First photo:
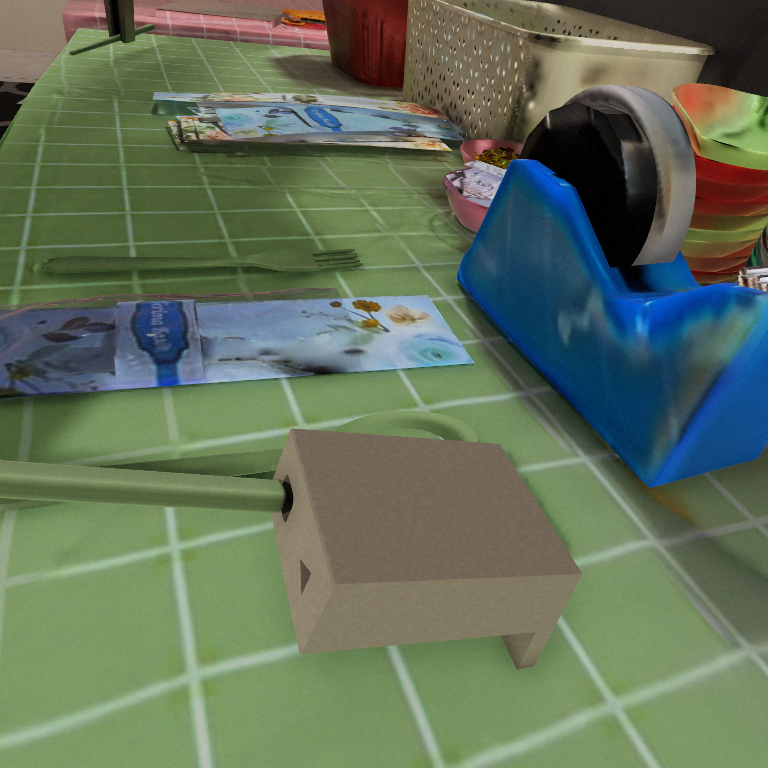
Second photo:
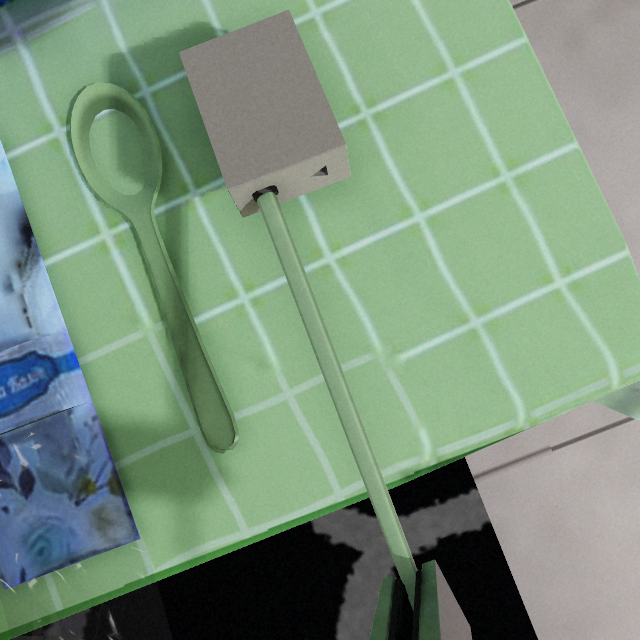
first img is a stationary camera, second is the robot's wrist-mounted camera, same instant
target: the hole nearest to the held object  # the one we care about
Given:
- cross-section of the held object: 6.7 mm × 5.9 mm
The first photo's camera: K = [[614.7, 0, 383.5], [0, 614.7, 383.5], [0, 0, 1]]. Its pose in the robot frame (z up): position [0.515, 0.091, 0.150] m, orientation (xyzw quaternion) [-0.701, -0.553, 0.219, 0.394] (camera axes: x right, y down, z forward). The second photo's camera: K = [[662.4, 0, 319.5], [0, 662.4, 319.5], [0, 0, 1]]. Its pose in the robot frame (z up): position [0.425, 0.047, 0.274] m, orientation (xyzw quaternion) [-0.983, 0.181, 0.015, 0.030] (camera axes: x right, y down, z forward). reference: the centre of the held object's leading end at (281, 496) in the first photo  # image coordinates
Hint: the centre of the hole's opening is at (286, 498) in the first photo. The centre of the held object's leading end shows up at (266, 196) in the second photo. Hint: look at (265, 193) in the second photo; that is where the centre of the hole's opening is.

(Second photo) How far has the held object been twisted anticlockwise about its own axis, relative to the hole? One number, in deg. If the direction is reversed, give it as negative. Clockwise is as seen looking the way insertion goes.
13
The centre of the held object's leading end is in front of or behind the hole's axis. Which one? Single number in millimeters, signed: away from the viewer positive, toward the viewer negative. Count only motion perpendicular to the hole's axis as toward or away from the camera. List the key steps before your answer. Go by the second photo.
The second photo: leading end at (266, 196), hole at (265, 193)
The first photo: leading end at (281, 496), hole at (286, 498)
Let g be the gap along the axis, d the offset away from the second photo's camera, and s the offset to the right in the second photo
s ≈ -0.1 mm
In the second photo it looks 0.9 mm out along the axis: 0.88 g + 0.48 d = 0.9
In the first photo it looks -0.3 mm across the axis (down is positive): 0.67 d + 0.74 s = -0.3
Solving: g = 1.2 mm, d = -0.3 mm
Answer: -0.3
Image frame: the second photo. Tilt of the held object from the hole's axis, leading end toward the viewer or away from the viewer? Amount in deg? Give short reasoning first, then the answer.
If it were straight, the held object would be seen about 62° from end-on
It's seen about 58° from end-on
Its back end leans 62 - 58 = 4° toward the viewer, so its leading end points away from the viewer
Answer: away, 4 degrees
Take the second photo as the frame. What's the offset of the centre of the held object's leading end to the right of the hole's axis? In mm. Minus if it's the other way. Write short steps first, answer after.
Leading end at (266, 196), hole at (265, 193)
Gap along the axis ≈ 1.2 mm
Pushed straight in, it lands at (265, 193)
Its miss has a component of 0.3 px to the left
Scale that way ≈ 2.81 px/mm
Offset = 0.3 / 2.81 = 0.1 mm
Answer: -0.1
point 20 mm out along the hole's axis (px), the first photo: (196, 496)
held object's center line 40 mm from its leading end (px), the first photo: (89, 484)
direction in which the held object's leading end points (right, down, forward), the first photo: [0.87, 0.15, 0.47]
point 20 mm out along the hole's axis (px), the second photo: (283, 242)
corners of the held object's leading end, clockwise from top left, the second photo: (254, 197), (270, 188), (277, 195), (261, 204)
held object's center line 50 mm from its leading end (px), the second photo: (312, 320)
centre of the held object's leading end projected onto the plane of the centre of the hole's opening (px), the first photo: (286, 496)
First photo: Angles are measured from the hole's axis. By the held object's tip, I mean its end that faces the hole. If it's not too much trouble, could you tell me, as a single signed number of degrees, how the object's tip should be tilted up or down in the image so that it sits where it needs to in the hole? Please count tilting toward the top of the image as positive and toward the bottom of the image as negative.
+2°
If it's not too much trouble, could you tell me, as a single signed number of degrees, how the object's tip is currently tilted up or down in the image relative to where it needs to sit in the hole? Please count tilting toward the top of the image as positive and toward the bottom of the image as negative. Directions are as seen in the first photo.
-2°
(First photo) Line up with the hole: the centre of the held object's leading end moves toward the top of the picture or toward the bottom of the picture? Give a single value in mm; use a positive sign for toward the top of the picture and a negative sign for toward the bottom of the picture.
-0.3
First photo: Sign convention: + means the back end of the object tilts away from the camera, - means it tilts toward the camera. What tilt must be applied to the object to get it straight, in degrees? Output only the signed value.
+3
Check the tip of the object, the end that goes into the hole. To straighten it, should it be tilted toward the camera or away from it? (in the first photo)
Toward the camera
